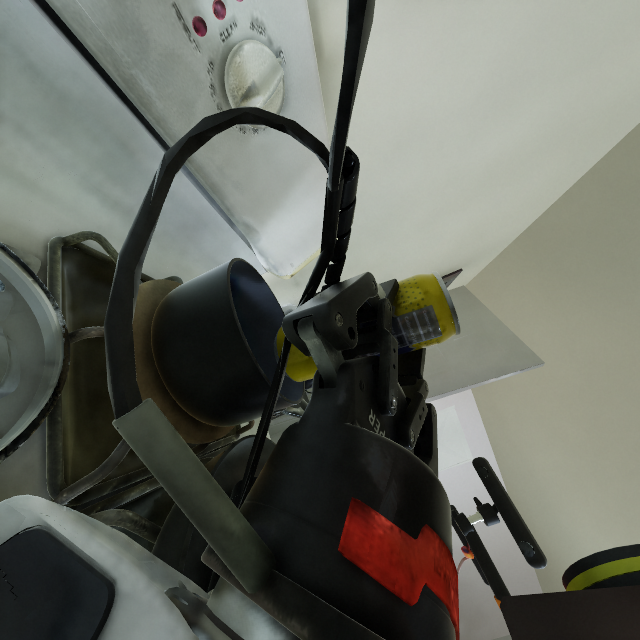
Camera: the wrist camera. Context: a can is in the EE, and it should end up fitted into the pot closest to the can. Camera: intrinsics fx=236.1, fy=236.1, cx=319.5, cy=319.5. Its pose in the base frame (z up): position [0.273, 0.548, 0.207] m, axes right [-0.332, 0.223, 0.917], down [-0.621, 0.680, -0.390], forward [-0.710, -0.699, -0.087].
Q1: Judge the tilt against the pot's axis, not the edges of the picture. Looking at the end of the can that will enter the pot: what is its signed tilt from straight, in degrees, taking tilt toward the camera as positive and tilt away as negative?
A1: -15°
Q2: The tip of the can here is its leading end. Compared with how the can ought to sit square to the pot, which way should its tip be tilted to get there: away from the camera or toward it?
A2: Toward it
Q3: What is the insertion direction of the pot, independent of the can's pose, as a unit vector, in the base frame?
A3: [0.00, 0.00, -1.00]
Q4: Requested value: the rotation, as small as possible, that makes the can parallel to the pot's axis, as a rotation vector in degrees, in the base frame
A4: [13, -9, 0]
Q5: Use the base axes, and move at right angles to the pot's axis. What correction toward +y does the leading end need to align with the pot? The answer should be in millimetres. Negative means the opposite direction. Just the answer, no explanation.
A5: -39.6
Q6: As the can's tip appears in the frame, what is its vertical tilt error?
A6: Tip tilted up
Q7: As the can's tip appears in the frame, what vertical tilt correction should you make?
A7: Tip tilted down
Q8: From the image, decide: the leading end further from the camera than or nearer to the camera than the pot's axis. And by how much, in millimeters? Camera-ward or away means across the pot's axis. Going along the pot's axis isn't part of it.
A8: Unclear from this view: probably between 31.0 mm nearer and 15.0 mm nearer. I'd look again from closer, or from another side.
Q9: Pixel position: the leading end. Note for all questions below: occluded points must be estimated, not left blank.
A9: (287, 354)
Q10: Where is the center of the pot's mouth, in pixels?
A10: (273, 328)
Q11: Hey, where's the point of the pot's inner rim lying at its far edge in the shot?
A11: (289, 325)
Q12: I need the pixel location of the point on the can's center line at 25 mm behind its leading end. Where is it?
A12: (309, 347)
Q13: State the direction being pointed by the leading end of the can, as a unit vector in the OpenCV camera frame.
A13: [-0.88, 0.33, 0.35]
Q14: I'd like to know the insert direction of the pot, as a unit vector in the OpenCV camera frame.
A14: [-0.92, 0.39, 0.09]
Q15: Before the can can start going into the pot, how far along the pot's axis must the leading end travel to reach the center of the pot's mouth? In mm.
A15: 10.6 mm
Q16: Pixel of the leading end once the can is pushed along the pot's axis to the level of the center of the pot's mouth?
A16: (278, 358)
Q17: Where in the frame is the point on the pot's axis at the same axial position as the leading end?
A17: (282, 325)
